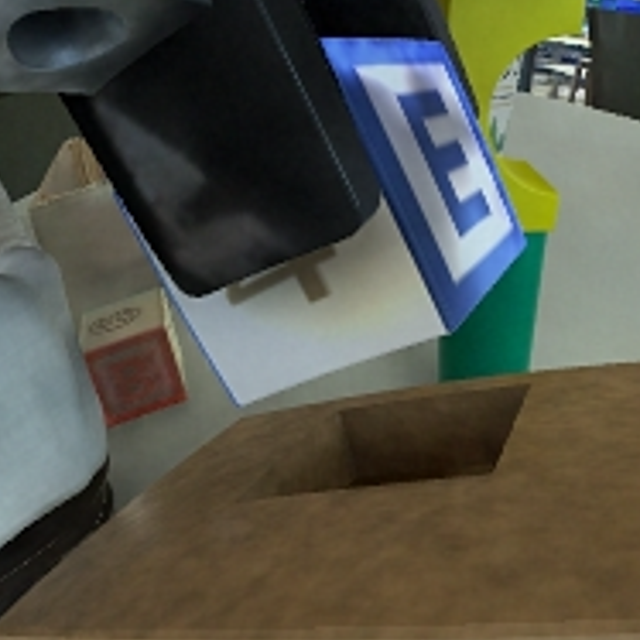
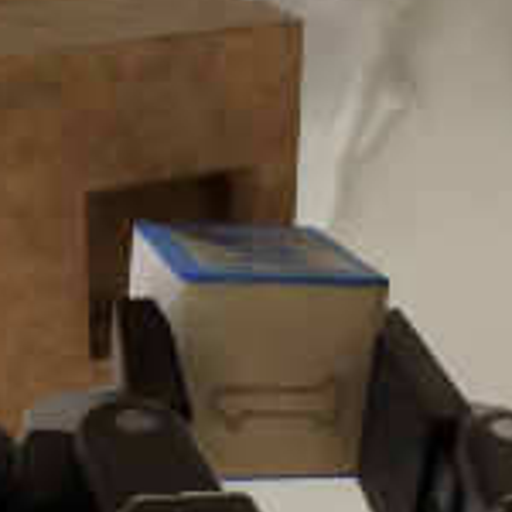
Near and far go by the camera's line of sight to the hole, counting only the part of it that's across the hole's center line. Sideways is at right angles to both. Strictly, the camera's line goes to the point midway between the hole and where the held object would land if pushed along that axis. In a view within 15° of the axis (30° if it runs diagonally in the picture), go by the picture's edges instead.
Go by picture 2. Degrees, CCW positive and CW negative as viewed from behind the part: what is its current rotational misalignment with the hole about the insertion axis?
-8°

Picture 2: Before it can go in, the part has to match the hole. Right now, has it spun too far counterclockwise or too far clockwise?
clockwise

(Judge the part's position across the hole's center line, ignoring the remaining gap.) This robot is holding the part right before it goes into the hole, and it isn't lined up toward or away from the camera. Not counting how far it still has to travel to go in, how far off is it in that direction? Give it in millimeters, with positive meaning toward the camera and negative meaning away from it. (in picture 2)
-2 mm

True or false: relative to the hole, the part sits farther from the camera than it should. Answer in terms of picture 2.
True

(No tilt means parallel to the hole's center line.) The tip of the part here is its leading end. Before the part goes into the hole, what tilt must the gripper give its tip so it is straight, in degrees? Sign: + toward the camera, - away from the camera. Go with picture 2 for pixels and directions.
+14°

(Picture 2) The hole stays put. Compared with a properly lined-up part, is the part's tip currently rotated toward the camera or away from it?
The tip is rotated 14° away from the camera.
